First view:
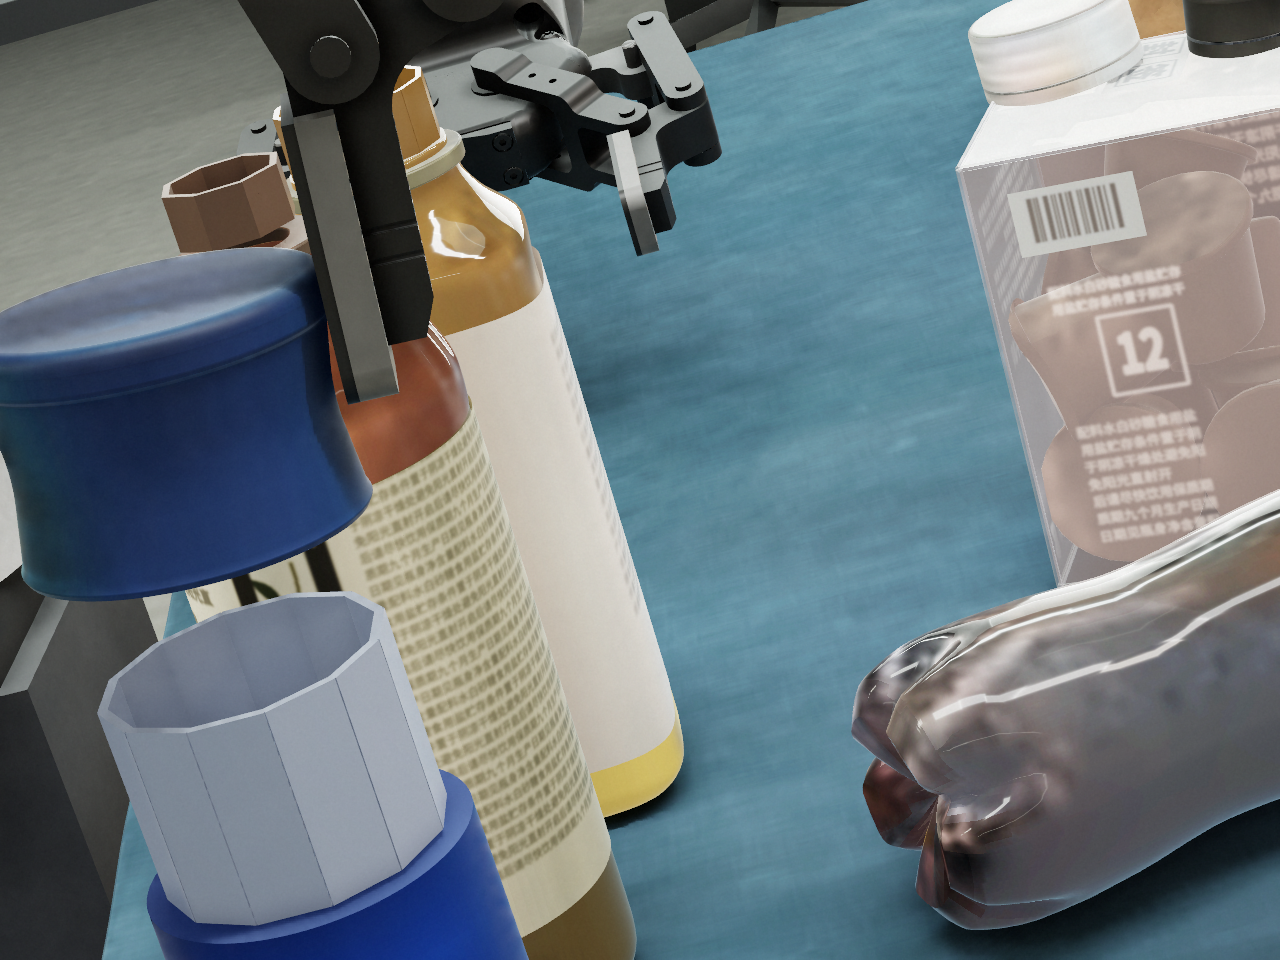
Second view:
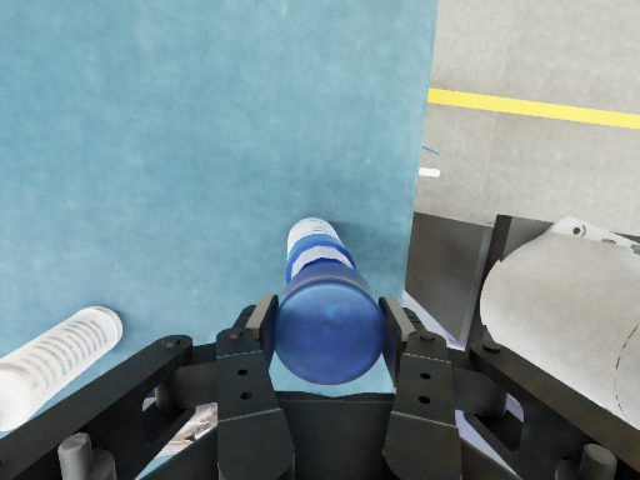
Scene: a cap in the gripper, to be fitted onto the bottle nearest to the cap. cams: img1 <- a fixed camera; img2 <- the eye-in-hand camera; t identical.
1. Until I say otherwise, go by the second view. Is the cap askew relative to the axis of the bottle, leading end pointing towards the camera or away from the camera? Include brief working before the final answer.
If it were straight, the cap would be seen about 21° from end-on
It's seen about 23° from end-on
Its tail end leans 23 - 21 = 2° away from the camera, so its leading end points towards the camera
Answer: Towards
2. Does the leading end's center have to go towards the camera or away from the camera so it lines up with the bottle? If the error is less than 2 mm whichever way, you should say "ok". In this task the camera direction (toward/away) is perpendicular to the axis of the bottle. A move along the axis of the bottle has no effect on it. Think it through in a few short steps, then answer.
The second view: leading end at [327, 305], bottle at [325, 289]
The first view: leading end at [199, 534], bottle at [242, 660]
Let g be the gap along the axis, d the offset away from the second view's camera, and s the offset to the right in the second view
s ≈ -0.7 mm
In the second view it looks 8.5 mm out along the axis: 0.31 g + 0.95 d + 0.01 s = 8.5
In the first view it looks 17.4 mm out along the axis: 0.93 g + 0.36 d - 0.05 s = 17.4
Solving: g = 17.4 mm, d = 3.3 mm
Answer: Towards
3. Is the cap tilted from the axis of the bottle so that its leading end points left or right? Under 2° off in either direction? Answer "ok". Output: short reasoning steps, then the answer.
Leading end at [327, 305]
30 mm back along its center line: [328, 334]
If it were straight, that would be at [334, 330]
The difference has a component of 6.3 px left
At about 2.36 px/mm, that's 6.3 / 2.36 = 2.7 mm
Its tail end leans asin(2.7 / 30) = 5° that way, so its leading end points right
Answer: Right
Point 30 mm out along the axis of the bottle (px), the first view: [168, 454]
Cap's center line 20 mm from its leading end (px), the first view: [161, 389]
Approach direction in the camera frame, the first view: [0.27, 0.90, 0.35]
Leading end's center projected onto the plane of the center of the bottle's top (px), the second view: [325, 294]
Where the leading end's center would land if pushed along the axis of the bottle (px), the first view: [240, 650]
